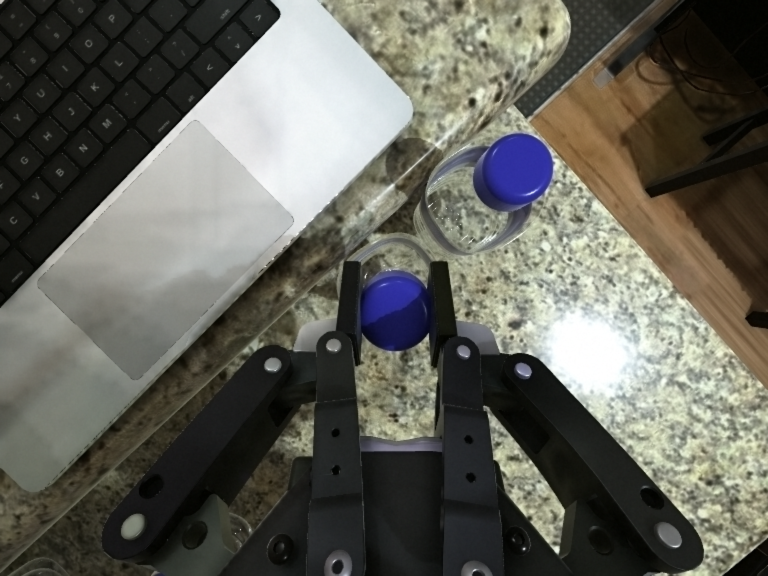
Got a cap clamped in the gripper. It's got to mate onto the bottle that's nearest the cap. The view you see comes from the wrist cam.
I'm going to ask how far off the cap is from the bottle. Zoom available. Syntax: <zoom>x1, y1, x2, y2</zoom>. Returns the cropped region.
<zoom>320, 260, 460, 400</zoom>
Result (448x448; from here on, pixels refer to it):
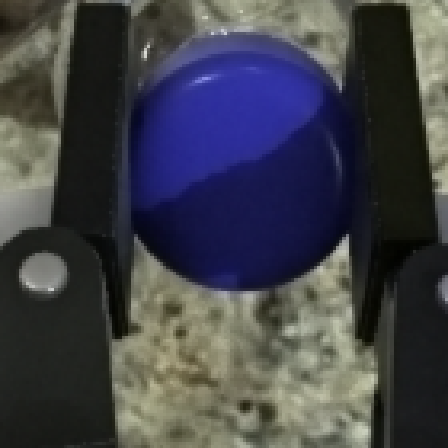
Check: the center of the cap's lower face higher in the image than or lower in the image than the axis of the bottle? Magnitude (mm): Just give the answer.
lower, 4 mm
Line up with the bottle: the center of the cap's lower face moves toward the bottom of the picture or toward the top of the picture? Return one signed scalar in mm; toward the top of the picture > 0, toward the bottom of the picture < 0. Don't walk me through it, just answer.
4
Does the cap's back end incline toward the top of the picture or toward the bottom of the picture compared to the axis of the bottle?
down
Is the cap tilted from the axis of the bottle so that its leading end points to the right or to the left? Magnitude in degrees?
right, 1 degree
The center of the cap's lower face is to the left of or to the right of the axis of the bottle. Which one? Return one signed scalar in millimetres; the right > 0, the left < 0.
0
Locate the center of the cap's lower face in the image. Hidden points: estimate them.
[239, 144]
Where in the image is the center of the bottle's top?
[241, 112]
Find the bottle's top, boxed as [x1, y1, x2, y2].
[152, 23, 330, 201]
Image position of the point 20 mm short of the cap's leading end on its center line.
[240, 182]
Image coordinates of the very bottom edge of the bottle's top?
[241, 203]
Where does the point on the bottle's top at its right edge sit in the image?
[332, 112]
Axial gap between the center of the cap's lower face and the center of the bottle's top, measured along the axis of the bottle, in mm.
Unclear when looking along the axis: about 0 to 16 mm. A look from the side would settle it.
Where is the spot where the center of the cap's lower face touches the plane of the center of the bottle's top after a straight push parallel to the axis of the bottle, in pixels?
[239, 141]
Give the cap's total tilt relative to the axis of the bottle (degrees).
8 degrees
